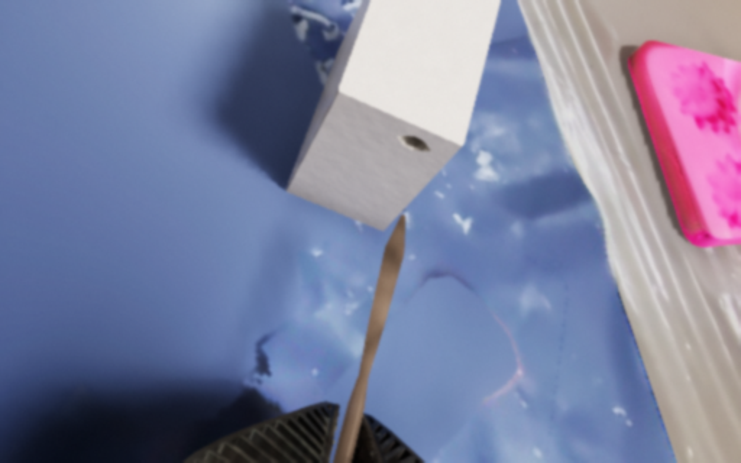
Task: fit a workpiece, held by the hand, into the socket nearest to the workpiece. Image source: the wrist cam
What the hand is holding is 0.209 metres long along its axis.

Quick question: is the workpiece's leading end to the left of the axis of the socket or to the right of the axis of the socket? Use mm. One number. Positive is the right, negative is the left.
2.5
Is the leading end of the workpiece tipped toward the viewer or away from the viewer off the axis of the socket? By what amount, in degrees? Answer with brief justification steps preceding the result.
Leading end at [403, 215]
50 mm back along its center line: [356, 405]
If it were straight, that would be at [349, 404]
The difference has a component of 0.8 px toward the viewer
At about 1.05 px/mm, that's 0.8 / 1.05 = 0.8 mm
Its rear end leans asin(0.8 / 50) = 1° that way, so its leading end points away from the viewer
=> away, 1 degree
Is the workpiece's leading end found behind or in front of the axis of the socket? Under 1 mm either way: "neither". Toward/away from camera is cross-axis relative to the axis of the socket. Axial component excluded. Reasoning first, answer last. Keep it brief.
Leading end at [403, 215], socket at [413, 143]
Gap along the axis ≈ 13.1 mm
Pushed straight in, it lands at [415, 173]
Its miss has a component of 28.0 px away from the viewer
Scale that way ≈ 2.14 px/mm
Offset = 28.0 / 2.14 = 13.1 mm
=> behind
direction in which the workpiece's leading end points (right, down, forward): [0.23, -0.86, 0.46]
